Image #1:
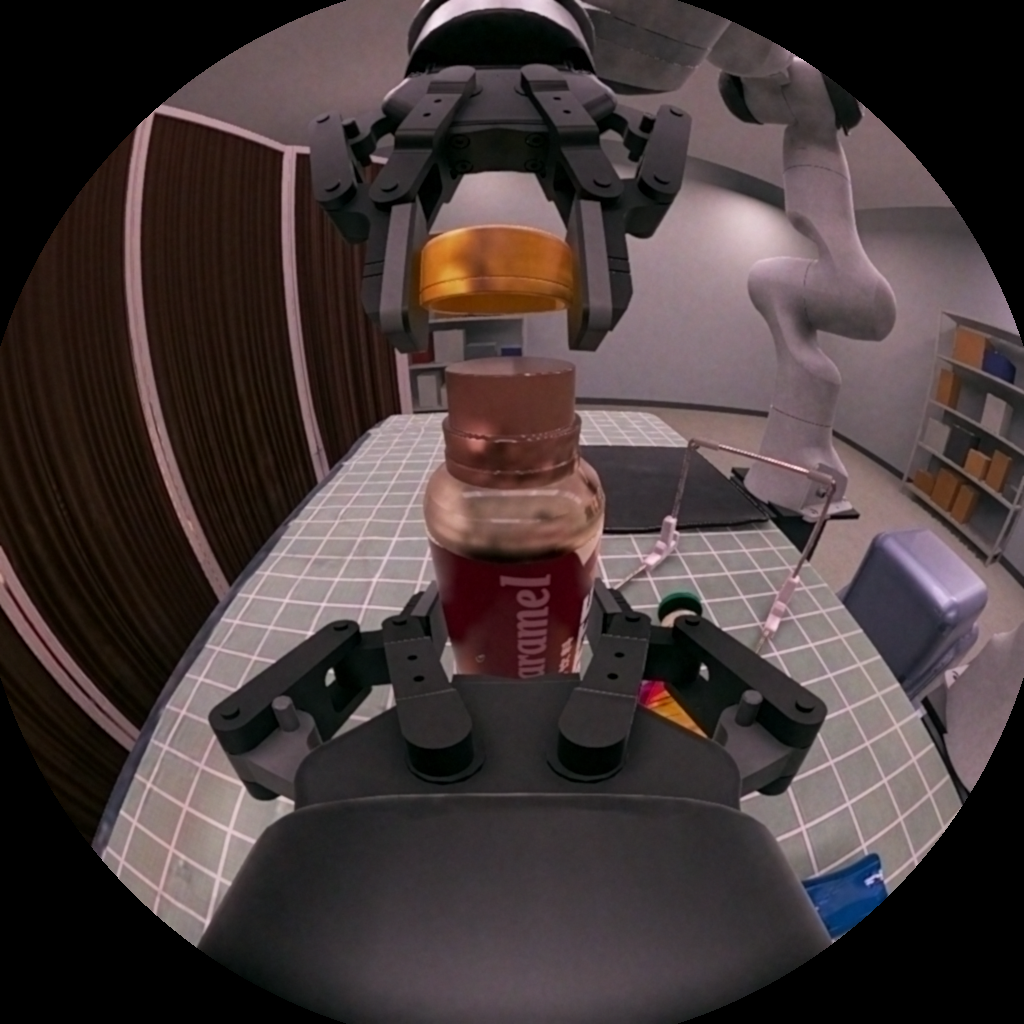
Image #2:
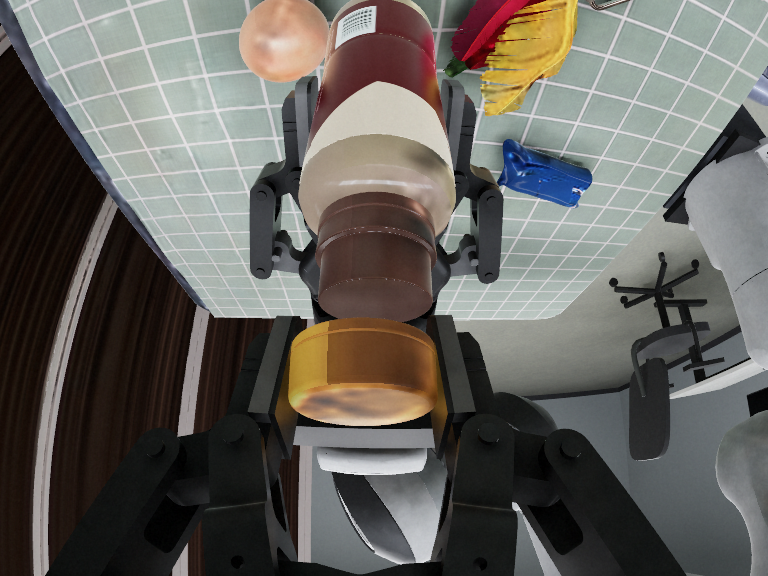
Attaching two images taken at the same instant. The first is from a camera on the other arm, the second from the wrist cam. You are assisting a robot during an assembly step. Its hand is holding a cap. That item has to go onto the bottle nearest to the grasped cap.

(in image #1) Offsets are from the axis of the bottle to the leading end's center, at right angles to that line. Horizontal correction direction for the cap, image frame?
right
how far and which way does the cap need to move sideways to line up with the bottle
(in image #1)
3.2 mm right
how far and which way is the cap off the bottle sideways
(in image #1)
3.2 mm left
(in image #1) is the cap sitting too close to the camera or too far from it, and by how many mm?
too far from the camera, 3.0 mm
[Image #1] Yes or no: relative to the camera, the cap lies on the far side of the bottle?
Yes
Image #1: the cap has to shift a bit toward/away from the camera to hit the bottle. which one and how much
toward, 3.0 mm
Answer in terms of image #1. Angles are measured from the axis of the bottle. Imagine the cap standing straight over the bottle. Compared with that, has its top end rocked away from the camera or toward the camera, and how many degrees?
Away from the camera, 8 degrees.
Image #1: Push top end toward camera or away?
toward
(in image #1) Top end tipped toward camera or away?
away
